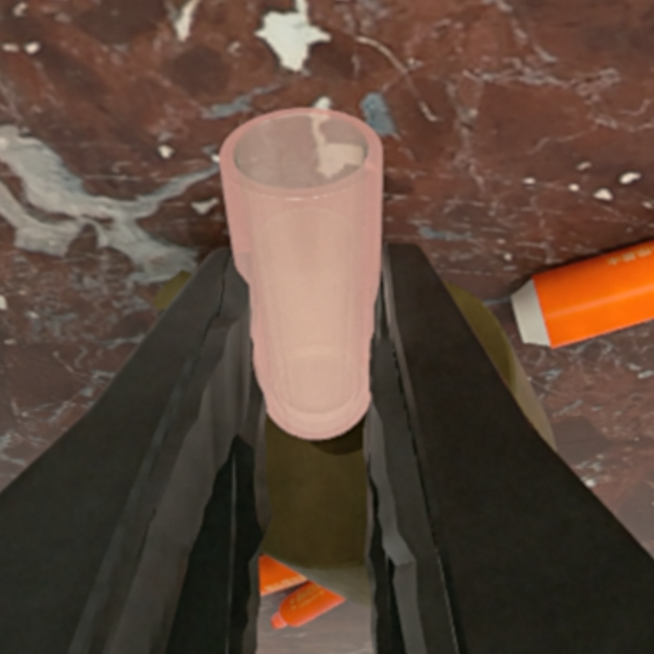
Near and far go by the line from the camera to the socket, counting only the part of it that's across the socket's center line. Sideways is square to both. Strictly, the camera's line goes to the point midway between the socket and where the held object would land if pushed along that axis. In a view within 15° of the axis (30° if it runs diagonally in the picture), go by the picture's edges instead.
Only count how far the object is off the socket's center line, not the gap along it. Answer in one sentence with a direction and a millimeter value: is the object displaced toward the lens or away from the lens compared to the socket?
It is displaced 3.0 mm toward the lens.
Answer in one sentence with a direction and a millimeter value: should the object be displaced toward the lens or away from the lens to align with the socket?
It should be displaced 3.0 mm away from the lens.
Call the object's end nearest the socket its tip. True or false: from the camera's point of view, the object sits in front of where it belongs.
True
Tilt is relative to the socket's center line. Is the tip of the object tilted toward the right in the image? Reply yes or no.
no
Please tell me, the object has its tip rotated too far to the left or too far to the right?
Too far to the left.
